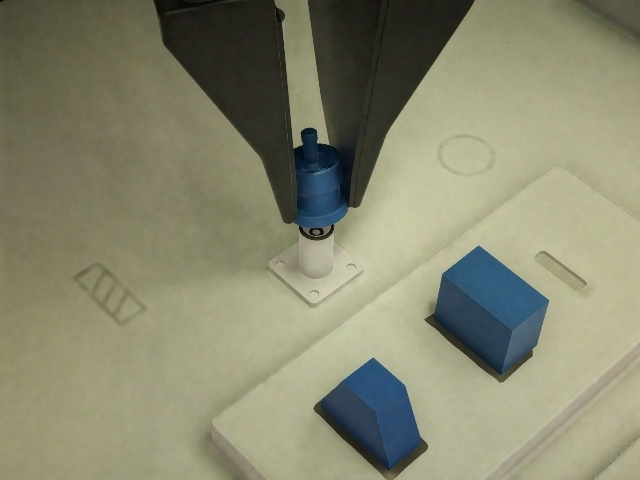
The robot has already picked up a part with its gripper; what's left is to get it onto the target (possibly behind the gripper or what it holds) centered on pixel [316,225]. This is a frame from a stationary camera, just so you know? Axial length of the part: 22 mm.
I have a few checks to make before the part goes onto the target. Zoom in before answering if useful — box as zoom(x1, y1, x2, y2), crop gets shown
zoom(250, 110, 430, 290)
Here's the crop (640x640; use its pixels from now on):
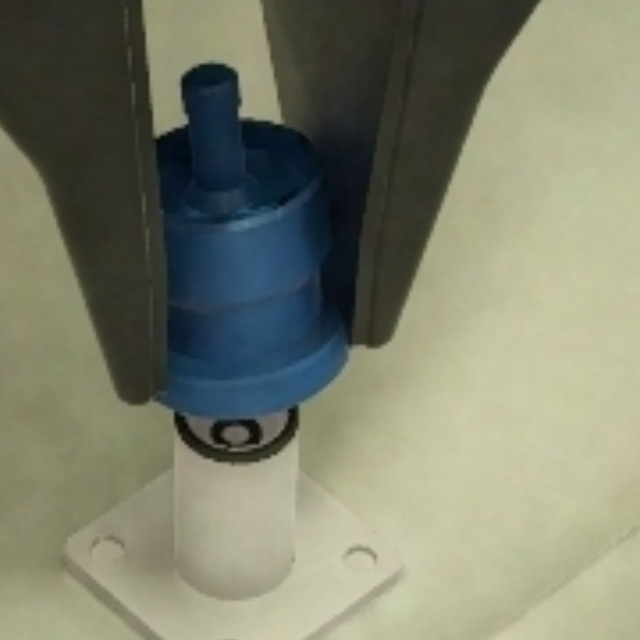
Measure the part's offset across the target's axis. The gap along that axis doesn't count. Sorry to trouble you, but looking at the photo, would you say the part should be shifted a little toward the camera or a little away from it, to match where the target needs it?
toward
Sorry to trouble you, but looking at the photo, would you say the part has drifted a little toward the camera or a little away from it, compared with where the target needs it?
away
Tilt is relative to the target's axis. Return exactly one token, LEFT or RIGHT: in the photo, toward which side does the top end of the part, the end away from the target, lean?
LEFT
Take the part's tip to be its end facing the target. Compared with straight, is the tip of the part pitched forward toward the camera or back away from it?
The tip is pitched forward toward the camera.
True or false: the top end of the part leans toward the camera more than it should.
False
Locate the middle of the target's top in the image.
(237,411)
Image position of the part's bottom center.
(242,360)
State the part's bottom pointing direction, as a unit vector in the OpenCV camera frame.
[0.10, 0.80, 0.59]
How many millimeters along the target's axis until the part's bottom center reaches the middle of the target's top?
3 mm
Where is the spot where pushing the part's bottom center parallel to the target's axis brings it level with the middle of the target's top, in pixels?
(241,390)
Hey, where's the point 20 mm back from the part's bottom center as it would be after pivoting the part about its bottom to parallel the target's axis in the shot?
(247,148)
